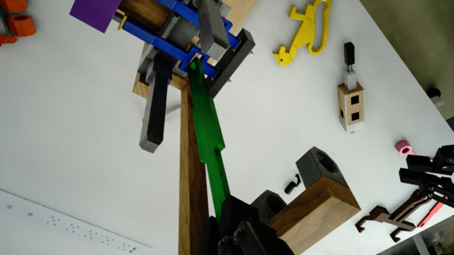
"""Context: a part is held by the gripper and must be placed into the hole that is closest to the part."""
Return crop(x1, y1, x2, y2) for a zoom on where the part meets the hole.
crop(140, 20, 240, 120)
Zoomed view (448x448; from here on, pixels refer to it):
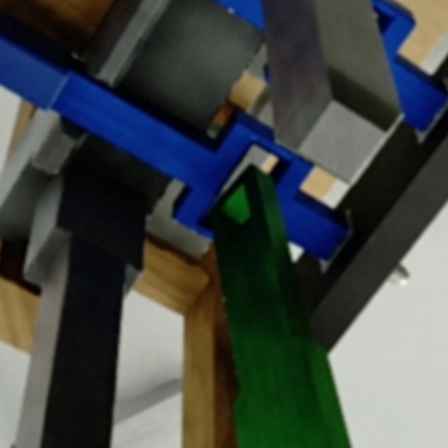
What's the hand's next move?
Swing the part's rear end 4° left and 3° to the near side, pivoting on its leading end. Twist it 7° counterclockwise, as seen from its rear end. Shift the part 0.7 mm right and 2.3 mm to the far side. Then push it straight in.
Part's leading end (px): (238, 183)
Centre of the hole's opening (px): (243, 193)
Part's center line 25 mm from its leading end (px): (254, 260)
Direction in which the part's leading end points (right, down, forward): [-0.18, -0.65, 0.74]
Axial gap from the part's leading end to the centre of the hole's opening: 0.9 mm
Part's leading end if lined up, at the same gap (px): (243, 195)
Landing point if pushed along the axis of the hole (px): (238, 181)
